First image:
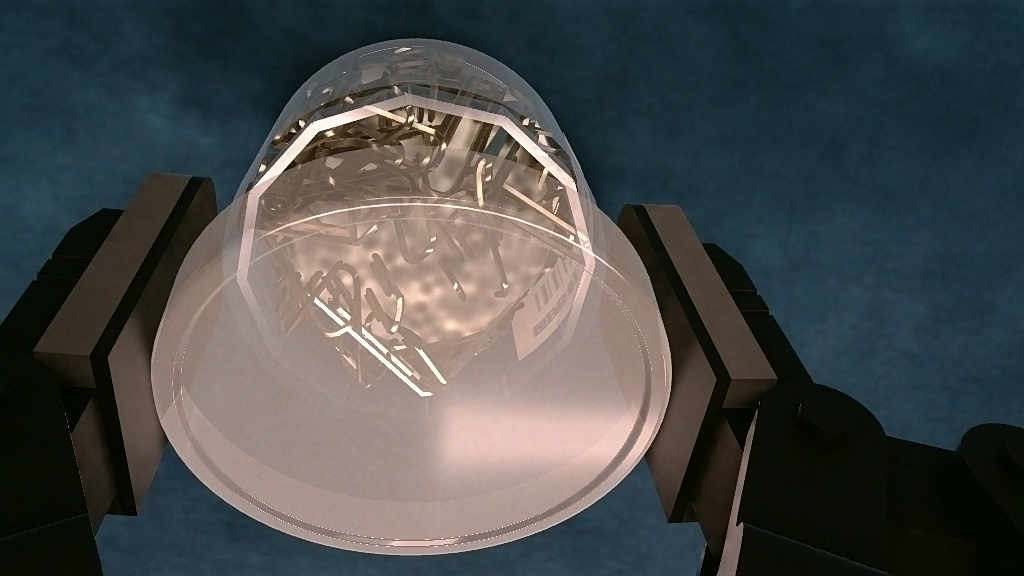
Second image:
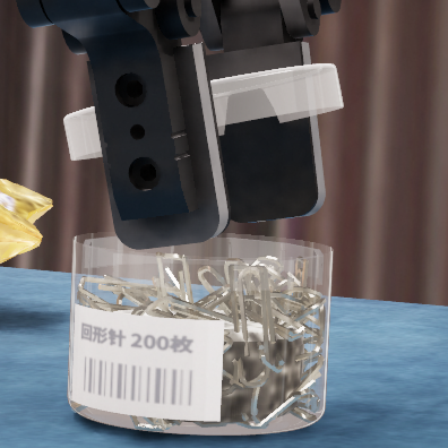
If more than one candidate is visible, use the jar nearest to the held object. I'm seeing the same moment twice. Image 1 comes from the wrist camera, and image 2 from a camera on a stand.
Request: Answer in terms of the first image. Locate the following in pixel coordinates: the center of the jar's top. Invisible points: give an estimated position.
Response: (418, 271)
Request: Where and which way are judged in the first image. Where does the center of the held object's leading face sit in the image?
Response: (419, 354)
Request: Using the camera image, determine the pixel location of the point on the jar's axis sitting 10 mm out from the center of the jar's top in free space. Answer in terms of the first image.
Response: (418, 302)
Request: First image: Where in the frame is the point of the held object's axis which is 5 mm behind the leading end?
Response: (418, 384)
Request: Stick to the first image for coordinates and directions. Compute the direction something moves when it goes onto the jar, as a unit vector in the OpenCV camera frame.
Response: [-0.09, -0.43, 0.90]
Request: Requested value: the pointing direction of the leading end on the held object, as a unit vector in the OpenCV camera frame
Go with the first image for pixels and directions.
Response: [-0.07, -0.64, 0.77]
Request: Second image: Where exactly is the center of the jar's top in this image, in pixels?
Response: (203, 247)
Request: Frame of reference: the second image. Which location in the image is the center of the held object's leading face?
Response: (207, 133)
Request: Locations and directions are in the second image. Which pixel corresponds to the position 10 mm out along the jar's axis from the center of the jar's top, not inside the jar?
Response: (205, 199)
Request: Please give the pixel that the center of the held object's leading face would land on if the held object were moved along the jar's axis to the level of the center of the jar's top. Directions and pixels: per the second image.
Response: (202, 247)
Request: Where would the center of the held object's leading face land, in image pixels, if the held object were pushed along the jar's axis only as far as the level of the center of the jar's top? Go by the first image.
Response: (419, 272)
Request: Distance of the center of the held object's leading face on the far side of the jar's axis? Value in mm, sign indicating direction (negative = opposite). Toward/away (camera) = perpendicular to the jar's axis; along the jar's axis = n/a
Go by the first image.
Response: 0
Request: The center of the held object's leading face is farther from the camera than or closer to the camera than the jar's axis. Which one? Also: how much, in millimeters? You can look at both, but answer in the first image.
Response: 0 mm
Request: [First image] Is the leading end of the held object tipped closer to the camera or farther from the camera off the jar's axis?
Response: Closer
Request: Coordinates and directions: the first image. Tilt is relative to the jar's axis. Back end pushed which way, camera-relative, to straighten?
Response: Toward the camera.
